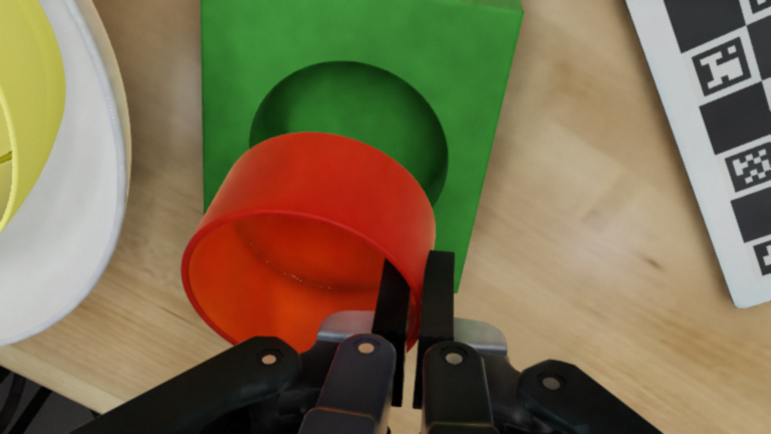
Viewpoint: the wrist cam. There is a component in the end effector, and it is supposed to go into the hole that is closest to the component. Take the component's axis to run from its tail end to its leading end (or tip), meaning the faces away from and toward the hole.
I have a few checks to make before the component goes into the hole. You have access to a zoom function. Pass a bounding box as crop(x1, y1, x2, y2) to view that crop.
crop(160, 0, 540, 380)
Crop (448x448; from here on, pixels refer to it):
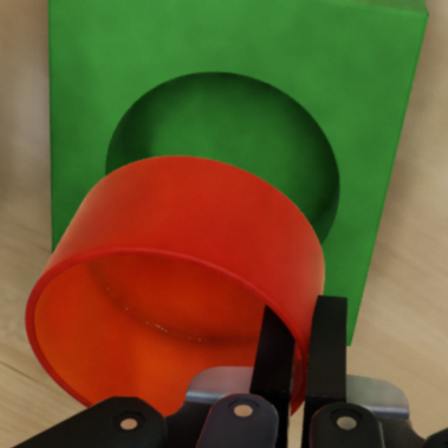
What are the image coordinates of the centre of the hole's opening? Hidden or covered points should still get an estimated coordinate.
(221, 188)
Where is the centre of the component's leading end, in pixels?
(201, 253)
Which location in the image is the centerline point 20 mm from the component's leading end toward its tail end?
(181, 313)
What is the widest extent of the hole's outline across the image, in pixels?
237
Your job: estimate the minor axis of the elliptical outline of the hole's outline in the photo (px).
212
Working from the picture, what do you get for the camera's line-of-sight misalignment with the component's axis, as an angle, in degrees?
45
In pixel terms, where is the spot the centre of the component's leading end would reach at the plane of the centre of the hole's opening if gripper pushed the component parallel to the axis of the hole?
(221, 197)
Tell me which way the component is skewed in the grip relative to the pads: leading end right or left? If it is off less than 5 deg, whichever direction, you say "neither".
neither
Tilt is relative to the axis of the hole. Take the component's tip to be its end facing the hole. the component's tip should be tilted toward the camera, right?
no
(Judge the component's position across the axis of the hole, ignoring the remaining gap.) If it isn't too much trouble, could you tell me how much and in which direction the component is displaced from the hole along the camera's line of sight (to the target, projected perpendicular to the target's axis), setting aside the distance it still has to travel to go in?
2.8 mm away from the camera
